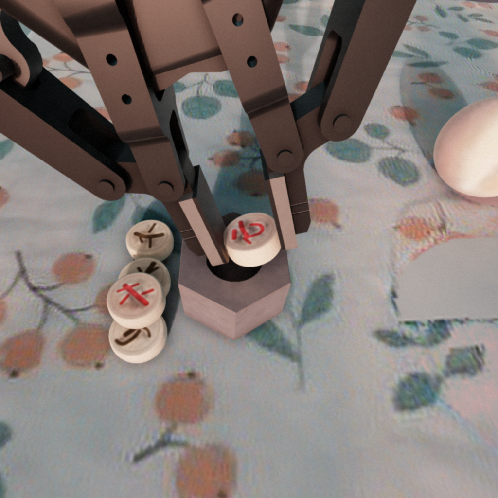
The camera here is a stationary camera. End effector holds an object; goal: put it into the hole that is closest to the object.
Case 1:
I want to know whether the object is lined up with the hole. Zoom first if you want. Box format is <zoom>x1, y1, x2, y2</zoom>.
<zoom>160, 160, 340, 340</zoom>
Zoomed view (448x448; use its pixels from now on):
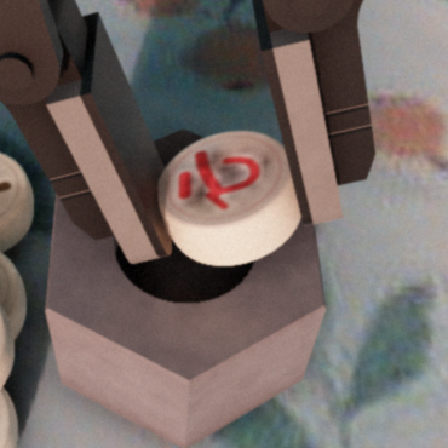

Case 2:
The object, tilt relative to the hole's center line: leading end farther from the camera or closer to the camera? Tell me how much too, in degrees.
closer, 7 degrees

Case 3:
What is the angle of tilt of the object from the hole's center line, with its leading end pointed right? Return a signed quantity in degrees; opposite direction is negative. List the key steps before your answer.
Leading end at (236,215)
10 mm back along its center line: (223,176)
If it were straight, that would be at (241,181)
The difference has a component of 18.1 px left
At about 5.85 px/mm, that's 18.1 / 5.85 = 3.1 mm
Its tail end leans asin(3.1 / 10) = 18° that way, so its leading end points right
=> 18

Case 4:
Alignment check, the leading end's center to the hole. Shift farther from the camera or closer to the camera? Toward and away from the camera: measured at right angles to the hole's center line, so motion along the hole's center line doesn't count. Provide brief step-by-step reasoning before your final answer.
Leading end at (236,215), hole at (185,240)
Gap along the axis ≈ 5.0 mm
Pushed straight in, it lands at (234,231)
Its miss has a component of 13.5 px farther from the camera
Scale that way ≈ 4.46 px/mm
Offset = 13.5 / 4.46 = 3.0 mm
=> closer
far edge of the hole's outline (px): (192,185)
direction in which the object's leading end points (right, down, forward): [0.24, 0.67, 0.70]
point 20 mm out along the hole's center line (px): (189,171)
